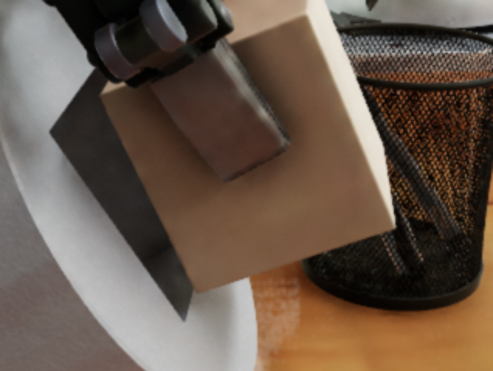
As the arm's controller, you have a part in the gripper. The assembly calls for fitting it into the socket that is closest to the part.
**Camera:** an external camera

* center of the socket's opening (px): (138, 184)
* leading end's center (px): (164, 157)
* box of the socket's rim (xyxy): [48, 62, 209, 323]
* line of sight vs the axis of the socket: 68.4 degrees
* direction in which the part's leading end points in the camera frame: [-0.91, 0.34, 0.25]
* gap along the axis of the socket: 9.7 mm
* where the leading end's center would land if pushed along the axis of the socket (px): (137, 172)
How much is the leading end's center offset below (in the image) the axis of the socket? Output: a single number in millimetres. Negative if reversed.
-3.4
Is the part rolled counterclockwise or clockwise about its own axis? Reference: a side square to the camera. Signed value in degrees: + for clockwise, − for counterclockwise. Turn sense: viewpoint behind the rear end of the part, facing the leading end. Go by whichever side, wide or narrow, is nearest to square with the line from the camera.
-18.2
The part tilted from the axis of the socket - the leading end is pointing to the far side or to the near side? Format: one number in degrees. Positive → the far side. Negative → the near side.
-3.0
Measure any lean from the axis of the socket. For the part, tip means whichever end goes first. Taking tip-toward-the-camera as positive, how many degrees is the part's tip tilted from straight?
3.0 degrees
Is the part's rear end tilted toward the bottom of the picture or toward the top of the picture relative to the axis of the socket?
down
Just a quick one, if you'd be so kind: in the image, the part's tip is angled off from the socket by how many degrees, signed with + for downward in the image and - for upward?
-8.3°
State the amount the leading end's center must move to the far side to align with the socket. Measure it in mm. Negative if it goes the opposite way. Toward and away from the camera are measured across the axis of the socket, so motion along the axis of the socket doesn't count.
-4.2
